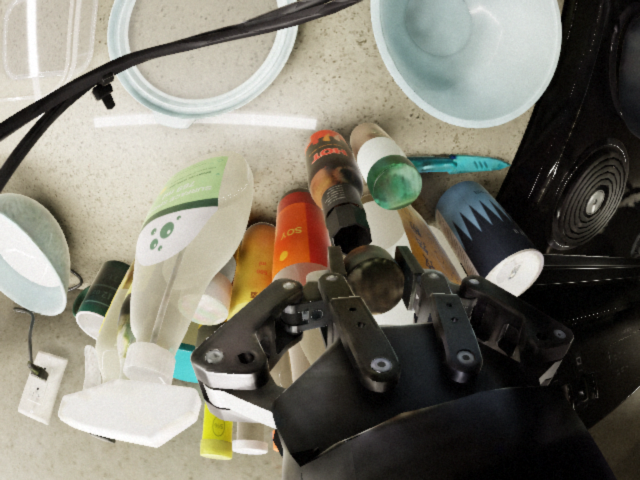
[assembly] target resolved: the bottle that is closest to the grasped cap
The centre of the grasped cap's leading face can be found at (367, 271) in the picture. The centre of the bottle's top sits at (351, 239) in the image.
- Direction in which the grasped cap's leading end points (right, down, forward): [-0.01, -0.26, 0.96]
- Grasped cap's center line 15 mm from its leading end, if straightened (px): (373, 290)
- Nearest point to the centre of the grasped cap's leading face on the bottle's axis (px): (358, 267)
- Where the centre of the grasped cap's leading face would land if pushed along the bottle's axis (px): (360, 244)
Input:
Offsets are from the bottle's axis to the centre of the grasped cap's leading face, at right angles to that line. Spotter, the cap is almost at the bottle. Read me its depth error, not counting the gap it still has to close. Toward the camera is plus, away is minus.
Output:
-5.7 mm
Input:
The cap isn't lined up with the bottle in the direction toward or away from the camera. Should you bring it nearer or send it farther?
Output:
Nearer
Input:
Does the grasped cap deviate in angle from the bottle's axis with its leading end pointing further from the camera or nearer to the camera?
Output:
Further
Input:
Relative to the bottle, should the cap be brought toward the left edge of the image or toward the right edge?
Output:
It should be brought toward the left edge.
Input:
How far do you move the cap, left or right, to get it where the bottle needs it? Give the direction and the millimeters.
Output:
4.7 mm left
